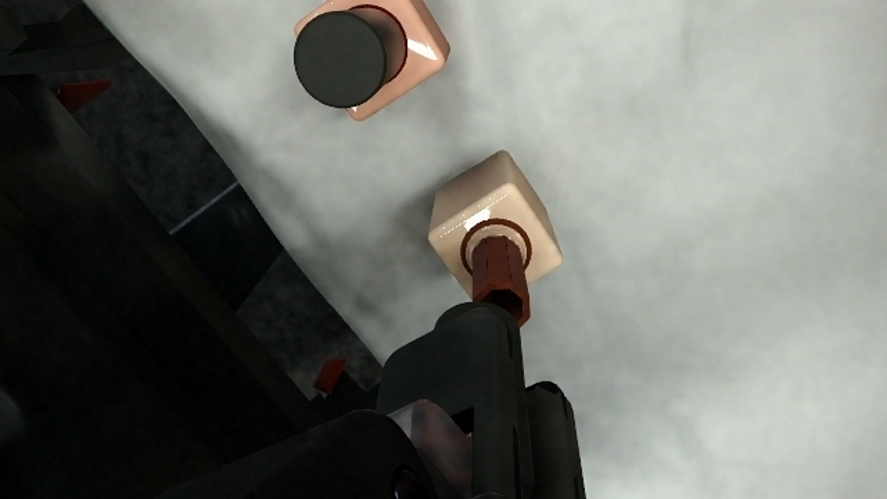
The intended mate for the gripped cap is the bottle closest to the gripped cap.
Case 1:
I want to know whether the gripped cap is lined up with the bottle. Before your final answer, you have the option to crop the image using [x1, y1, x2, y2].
[390, 230, 550, 390]
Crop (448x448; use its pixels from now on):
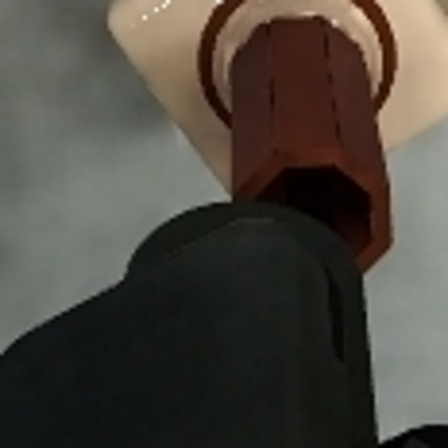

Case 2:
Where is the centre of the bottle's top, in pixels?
(312, 221)

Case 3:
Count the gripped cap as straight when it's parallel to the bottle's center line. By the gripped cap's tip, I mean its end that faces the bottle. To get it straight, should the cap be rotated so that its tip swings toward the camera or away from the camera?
Away from the camera

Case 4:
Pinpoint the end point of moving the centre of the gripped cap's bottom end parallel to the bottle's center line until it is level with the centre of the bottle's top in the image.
(241, 222)

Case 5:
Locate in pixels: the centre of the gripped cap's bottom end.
(243, 293)

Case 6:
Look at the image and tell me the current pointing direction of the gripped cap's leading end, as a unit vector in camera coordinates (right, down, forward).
[0.04, -0.56, 0.83]
